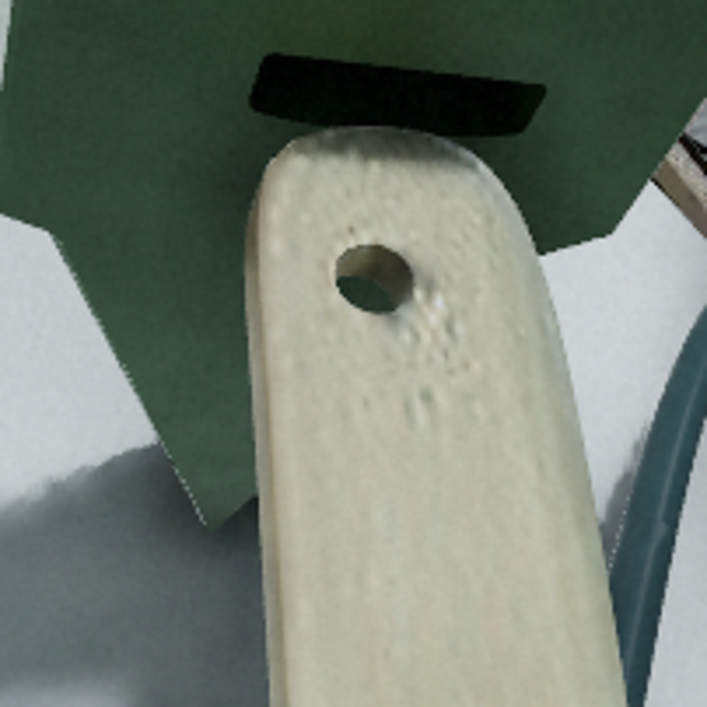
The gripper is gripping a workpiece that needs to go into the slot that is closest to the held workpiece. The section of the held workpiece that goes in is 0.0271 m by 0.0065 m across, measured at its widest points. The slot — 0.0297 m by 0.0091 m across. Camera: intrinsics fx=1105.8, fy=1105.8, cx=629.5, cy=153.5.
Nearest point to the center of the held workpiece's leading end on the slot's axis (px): (407, 116)
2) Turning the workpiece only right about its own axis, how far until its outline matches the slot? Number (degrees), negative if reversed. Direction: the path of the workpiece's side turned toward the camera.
1
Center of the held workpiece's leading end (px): (381, 140)
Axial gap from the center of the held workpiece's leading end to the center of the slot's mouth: 2 mm
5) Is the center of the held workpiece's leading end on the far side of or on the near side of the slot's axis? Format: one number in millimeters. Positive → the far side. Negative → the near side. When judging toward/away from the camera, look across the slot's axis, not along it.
3
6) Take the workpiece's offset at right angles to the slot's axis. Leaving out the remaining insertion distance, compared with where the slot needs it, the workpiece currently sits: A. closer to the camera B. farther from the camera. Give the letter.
B
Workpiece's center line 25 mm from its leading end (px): (411, 364)
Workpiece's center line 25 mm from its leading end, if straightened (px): (430, 349)
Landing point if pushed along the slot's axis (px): (377, 126)
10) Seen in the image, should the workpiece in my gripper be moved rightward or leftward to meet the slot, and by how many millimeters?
Rightward, 3 mm
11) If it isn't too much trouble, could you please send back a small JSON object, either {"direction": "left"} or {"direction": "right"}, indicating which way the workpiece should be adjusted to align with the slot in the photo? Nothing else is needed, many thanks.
{"direction": "right"}
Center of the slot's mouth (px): (403, 101)
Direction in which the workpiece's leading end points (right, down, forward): [-0.23, -0.81, 0.55]
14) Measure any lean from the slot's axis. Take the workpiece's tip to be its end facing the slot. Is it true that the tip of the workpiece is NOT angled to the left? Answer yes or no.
yes
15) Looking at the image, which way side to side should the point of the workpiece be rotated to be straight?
Left
